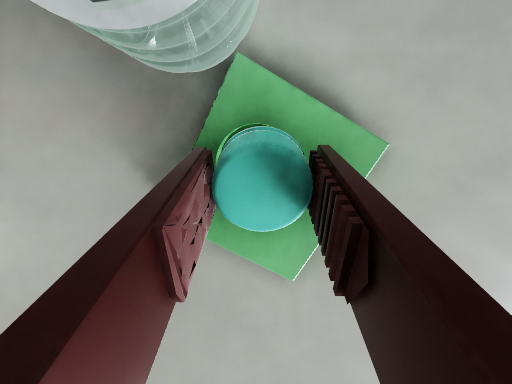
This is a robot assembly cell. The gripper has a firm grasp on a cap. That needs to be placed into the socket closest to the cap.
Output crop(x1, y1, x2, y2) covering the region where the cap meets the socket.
crop(170, 90, 330, 250)
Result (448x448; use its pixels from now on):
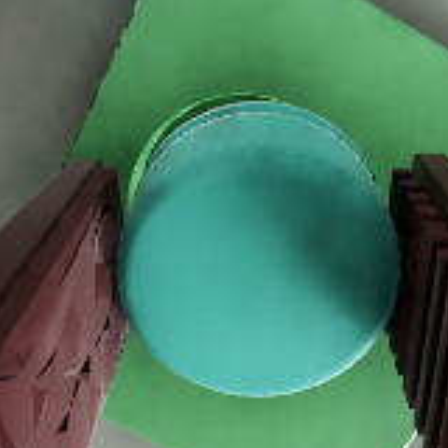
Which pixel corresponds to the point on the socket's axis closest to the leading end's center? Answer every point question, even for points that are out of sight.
(240, 225)
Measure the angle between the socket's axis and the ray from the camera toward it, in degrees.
9 degrees
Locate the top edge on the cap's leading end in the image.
(258, 101)
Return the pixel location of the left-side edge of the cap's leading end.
(134, 225)
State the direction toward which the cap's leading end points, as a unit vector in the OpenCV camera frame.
[0.01, -0.50, 0.87]
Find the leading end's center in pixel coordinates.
(256, 226)
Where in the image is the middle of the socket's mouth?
(241, 212)
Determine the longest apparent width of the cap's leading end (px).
247 px
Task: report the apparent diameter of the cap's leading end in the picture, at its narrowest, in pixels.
226 px
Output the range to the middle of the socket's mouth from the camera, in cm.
9.4 cm
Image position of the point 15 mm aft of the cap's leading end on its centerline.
(258, 280)
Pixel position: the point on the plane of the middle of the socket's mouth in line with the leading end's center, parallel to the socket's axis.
(256, 213)
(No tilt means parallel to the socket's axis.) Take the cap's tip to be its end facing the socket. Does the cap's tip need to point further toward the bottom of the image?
Yes
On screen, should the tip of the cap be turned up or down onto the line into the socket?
down
